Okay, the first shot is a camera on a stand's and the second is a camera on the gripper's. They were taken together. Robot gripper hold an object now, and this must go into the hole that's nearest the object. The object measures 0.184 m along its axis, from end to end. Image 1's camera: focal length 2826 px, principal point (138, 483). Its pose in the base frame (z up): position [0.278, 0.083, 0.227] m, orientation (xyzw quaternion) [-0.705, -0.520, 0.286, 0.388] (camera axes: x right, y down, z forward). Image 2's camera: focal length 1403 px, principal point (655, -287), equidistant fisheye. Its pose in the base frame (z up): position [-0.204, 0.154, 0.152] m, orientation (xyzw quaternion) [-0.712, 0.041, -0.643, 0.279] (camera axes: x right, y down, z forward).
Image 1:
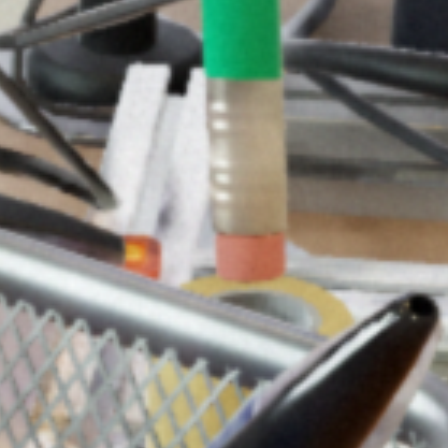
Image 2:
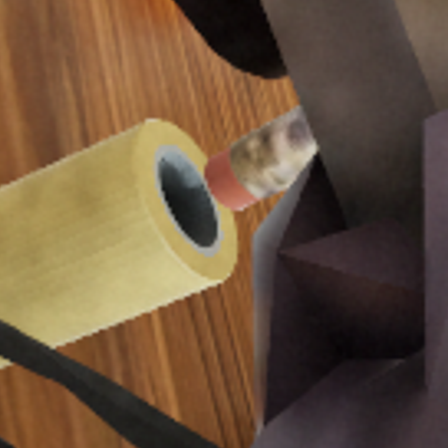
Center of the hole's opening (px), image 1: (250, 321)
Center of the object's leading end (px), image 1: (251, 278)
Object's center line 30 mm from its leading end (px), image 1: (244, 38)
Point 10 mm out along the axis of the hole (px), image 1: (252, 250)
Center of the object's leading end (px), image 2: (222, 185)
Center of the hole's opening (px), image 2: (188, 199)
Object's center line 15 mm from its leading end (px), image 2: (293, 146)
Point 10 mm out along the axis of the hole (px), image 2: (243, 175)
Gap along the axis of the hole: 6.1 mm
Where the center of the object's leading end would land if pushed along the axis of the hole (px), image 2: (189, 200)
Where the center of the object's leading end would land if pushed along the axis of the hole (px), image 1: (250, 321)
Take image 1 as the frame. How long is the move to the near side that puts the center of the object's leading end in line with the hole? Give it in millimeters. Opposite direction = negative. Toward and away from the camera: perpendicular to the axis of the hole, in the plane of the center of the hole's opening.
-0.1
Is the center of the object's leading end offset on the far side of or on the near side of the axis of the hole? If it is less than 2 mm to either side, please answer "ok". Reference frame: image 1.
ok
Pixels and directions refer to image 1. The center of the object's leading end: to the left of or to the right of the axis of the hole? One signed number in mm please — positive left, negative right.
0.0
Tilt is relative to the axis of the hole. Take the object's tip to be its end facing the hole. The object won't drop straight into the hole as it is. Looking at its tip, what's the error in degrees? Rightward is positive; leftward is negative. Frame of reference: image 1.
+3°
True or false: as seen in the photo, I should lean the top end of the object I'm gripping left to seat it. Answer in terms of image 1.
False
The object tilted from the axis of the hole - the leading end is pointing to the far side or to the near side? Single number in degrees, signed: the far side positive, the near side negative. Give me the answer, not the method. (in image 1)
-13
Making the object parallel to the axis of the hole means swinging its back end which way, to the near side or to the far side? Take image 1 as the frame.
Near side
